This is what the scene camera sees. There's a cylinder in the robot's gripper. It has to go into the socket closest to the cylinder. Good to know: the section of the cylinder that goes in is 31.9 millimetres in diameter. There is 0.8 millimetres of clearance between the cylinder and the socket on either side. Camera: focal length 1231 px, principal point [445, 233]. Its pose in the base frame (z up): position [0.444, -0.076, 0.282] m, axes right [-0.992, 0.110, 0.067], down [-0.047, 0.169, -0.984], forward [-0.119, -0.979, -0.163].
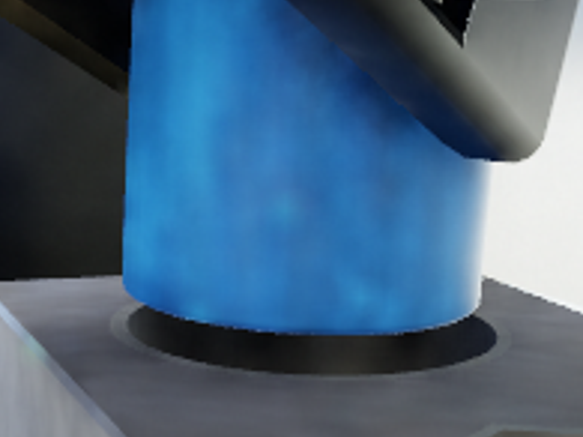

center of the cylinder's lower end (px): [303, 294]
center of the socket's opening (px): [315, 324]
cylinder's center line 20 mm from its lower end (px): [317, 69]
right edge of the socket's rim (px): [496, 332]
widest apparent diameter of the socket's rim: 372 px
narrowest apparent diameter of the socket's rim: 89 px
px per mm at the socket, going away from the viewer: 2.6
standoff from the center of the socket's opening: 3.2 mm
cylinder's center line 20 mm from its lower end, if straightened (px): [314, 69]
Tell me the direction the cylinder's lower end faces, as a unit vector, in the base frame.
[0.01, 0.00, -1.00]
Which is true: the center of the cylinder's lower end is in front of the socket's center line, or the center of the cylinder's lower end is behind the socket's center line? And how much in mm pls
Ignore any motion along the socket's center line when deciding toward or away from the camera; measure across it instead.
in front, 1.7 mm
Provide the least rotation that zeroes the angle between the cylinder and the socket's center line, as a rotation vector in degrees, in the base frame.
[0, 1, 0]
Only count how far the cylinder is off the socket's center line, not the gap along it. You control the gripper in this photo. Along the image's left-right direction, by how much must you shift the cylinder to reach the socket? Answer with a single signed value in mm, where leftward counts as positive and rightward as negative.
-1.2 mm
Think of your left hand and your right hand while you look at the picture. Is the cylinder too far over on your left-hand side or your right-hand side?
It's too far over on the left-hand side.
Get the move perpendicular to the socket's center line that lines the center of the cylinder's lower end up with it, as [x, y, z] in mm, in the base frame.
[-1.2, -1.6, 0.0]
